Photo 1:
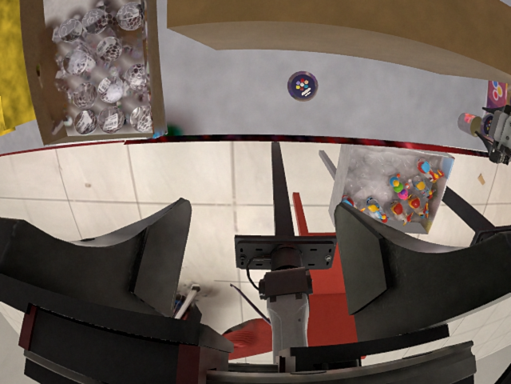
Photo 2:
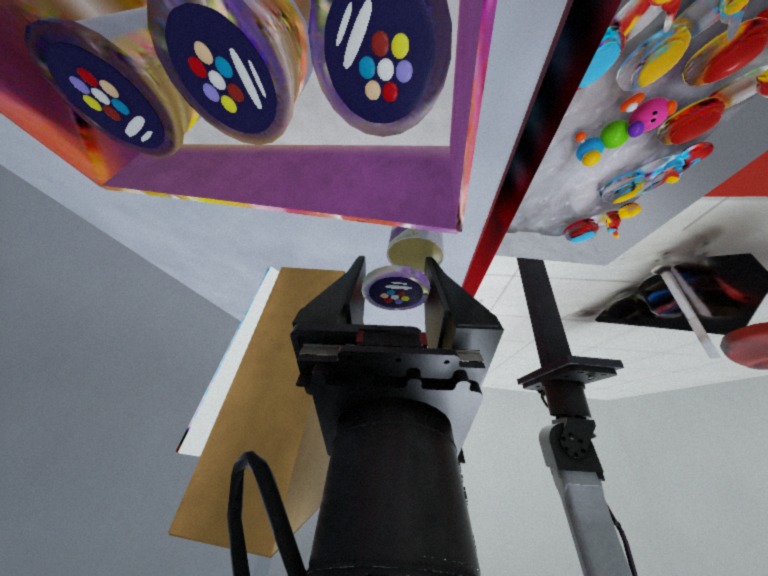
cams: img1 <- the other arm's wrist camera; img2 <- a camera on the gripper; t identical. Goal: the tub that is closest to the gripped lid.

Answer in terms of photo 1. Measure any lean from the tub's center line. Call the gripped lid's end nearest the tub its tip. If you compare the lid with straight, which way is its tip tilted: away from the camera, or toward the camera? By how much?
Toward the camera, 4 degrees

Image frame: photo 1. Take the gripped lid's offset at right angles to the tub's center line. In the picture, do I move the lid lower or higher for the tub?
Move it lower in the picture.

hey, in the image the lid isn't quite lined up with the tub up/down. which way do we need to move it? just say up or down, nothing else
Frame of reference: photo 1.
down

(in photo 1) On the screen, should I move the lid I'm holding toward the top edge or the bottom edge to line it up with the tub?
bottom

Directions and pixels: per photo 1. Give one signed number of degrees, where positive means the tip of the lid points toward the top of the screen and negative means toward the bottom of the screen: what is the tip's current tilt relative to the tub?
4

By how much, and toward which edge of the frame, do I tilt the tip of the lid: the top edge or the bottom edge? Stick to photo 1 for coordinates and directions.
4° toward the bottom edge

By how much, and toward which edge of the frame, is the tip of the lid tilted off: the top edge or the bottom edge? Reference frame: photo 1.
4° toward the top edge
